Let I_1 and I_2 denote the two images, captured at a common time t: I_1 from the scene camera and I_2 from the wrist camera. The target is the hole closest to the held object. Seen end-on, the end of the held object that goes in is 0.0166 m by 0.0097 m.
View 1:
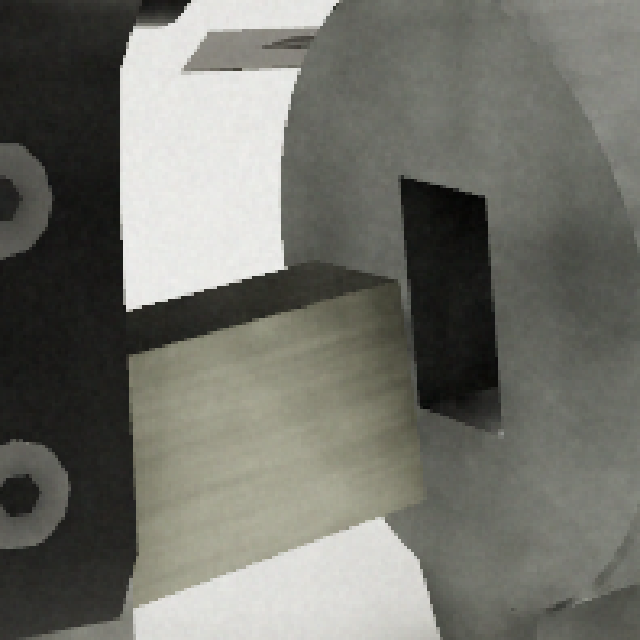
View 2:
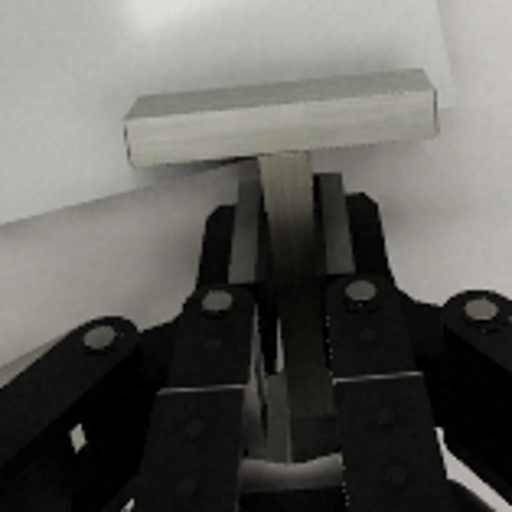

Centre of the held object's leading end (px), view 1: (374, 379)
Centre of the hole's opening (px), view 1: (450, 307)
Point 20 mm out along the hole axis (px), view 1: (216, 360)
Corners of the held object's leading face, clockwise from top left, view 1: (319, 258), (401, 278), (428, 499), (349, 472)
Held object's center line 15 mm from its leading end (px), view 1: (203, 434)
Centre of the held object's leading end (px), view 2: (312, 394)
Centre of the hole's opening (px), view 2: (313, 434)
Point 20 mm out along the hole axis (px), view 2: (310, 356)
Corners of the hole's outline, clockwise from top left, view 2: (288, 407), (336, 406), (340, 462), (288, 464)
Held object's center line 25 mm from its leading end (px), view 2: (301, 293)
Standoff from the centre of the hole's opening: 7.3 mm
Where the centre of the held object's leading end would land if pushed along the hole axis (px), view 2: (313, 421)
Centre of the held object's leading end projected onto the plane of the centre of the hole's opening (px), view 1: (454, 360)
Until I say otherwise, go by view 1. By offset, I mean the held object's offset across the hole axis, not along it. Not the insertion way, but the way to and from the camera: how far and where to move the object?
1.3 mm closer to the camera
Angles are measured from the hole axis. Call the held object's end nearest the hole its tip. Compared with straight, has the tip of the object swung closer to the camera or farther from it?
farther
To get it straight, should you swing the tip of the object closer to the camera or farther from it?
closer
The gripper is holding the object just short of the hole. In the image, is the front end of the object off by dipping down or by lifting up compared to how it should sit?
up
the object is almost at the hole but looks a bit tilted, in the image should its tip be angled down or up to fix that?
its tip should be angled down.
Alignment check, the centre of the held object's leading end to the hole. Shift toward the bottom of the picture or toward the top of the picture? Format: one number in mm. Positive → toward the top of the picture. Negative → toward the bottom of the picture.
3.9
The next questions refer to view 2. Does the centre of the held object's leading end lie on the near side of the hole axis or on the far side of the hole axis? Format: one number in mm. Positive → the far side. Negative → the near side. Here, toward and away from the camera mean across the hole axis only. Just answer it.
4.1
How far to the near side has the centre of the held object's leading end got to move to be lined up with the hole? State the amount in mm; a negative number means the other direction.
4.1
